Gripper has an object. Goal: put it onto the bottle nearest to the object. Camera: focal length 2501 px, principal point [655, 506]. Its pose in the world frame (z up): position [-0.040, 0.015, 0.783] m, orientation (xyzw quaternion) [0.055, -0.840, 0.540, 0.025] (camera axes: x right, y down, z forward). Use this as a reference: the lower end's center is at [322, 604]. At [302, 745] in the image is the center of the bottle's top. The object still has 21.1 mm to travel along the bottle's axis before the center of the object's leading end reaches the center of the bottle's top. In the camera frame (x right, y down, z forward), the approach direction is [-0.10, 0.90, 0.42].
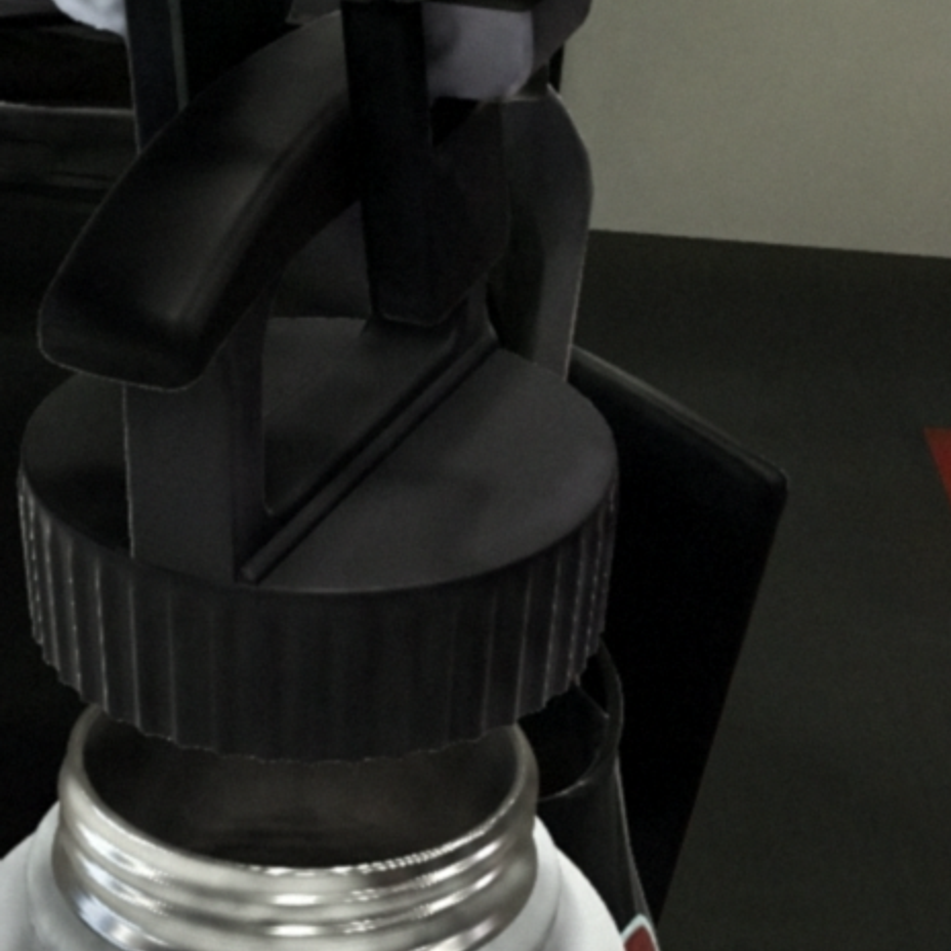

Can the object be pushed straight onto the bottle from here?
No. Swing the object's rear end 4° away from the viewer, pivoting on its lower end. Move the object 1.5 mm to the left and 2.3 mm away from the viewer. Then push it straight on.
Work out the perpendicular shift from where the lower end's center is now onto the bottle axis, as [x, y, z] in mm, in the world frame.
[1.9, -2.0, 0.0]
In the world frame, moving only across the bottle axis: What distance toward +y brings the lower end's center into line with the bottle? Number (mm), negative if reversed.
-2.0
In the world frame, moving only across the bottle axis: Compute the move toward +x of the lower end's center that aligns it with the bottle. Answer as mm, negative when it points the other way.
1.9
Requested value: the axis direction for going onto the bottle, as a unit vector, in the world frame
[0.00, 0.00, -1.00]
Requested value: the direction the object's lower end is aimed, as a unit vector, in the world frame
[-0.02, -0.07, -1.00]
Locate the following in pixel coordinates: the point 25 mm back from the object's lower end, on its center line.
[324, 419]
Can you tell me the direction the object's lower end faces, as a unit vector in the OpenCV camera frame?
[-0.07, 0.87, 0.48]
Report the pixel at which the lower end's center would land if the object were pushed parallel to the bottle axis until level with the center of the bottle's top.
[314, 755]
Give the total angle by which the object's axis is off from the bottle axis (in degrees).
4
